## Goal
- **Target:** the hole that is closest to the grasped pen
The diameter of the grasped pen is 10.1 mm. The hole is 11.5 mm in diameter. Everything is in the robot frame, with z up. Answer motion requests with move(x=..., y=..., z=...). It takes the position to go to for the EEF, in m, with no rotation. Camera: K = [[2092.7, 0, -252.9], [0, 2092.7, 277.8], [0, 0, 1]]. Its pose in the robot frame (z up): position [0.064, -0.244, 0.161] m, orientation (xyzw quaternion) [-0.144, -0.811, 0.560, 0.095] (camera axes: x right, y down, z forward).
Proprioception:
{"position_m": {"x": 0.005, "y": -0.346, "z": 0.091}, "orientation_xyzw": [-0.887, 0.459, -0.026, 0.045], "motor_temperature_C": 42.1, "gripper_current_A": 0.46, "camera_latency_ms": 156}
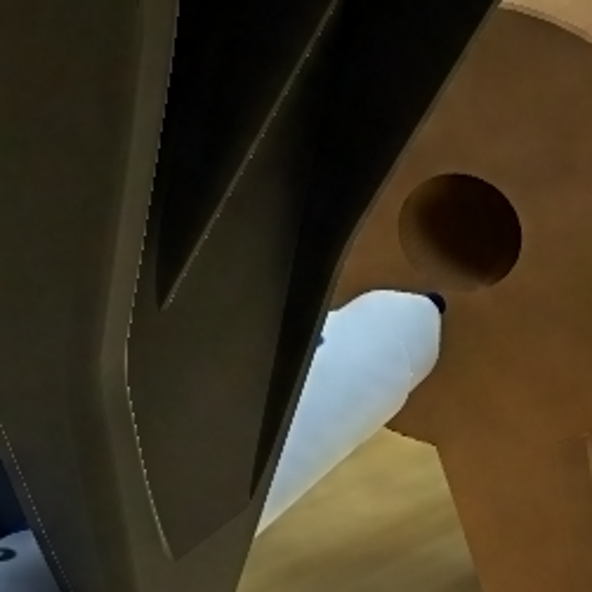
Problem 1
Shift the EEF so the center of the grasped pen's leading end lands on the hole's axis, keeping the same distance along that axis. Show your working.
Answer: Now at {"x": 0.005, "y": -0.346, "z": 0.091}
Move by {"x": 0.001, "y": -0.001, "z": 0.004}
x: 0.005 + 0.001 = 0.006
y: -0.346 - 0.001 = -0.347
z: 0.091 + 0.004 = 0.095
Answer: move(x=0.006, y=-0.347, z=0.095)
